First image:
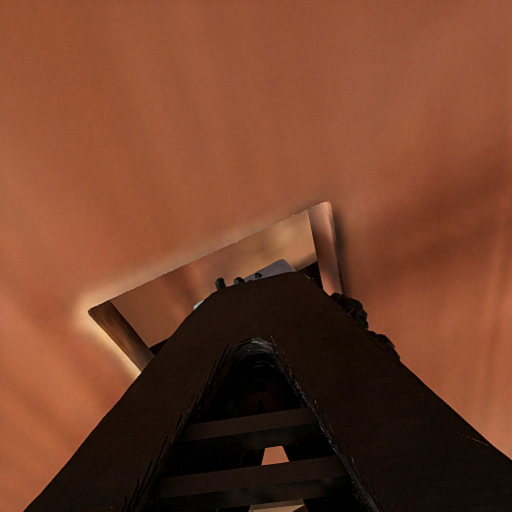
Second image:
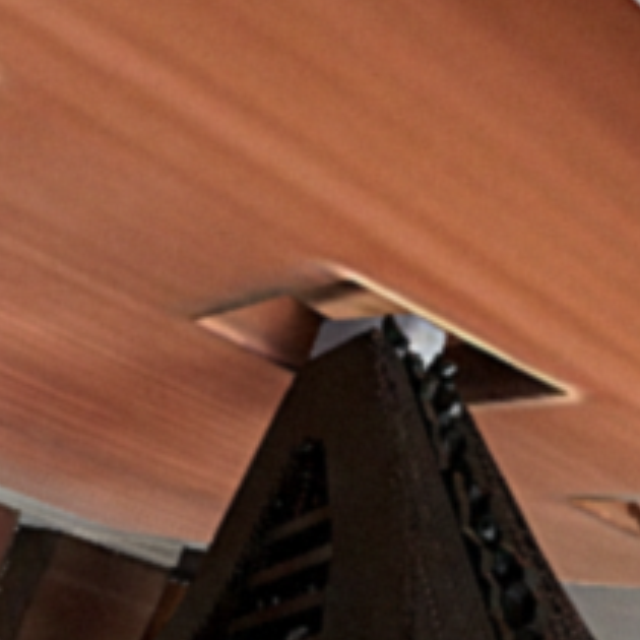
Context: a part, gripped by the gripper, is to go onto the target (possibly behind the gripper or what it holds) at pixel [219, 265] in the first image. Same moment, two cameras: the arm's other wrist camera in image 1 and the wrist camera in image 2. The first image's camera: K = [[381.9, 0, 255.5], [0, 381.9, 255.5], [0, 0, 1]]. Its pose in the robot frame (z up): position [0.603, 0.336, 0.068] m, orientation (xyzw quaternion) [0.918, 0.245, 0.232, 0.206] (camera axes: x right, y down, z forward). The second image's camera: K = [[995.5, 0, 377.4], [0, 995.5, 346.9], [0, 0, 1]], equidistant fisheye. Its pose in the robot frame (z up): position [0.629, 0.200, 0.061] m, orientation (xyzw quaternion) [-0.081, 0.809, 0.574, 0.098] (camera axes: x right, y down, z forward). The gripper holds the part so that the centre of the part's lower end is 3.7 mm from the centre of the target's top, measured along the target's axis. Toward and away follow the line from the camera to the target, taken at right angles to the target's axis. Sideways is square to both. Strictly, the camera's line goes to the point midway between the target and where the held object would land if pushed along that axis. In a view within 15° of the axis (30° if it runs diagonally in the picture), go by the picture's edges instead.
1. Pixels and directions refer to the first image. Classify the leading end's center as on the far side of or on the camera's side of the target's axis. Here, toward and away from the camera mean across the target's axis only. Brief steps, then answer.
The first image: leading end at (247, 289), target at (219, 265)
The second image: leading end at (385, 325), target at (430, 308)
Let g be the gap along the axis, d the offset away from the first image's camera, and s the offset to the right in the first image
s ≈ 2.3 mm
In the first image it looks 5.5 mm out along the axis: 0.57 g + 0.82 d - 0.03 s = 5.5
In the second image it looks 3.3 mm out along the axis: 0.93 g - 0.2 d + 0.31 s = 3.3
Solving: g = 3.7 mm, d = 4.2 mm
Answer: Far side
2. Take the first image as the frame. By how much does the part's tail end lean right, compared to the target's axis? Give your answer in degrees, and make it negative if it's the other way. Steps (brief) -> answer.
Leading end at (247, 289)
10 mm back along its center line: (274, 326)
If it were straight, that would be at (268, 328)
The difference has a component of 6.3 px right
At about 6.93 px/mm, that's 6.3 / 6.93 = 0.9 mm
Its tail end leans asin(0.9 / 10) = 5° that way, so its leading end points left
Answer: 5
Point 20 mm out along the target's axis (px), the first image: (259, 348)
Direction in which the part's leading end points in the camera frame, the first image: [-0.41, -0.46, 0.79]
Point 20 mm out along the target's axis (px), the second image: (389, 462)
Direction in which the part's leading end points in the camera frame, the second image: [0.32, -0.91, 0.25]
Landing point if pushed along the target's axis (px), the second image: (392, 297)
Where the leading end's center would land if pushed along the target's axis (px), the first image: (240, 277)
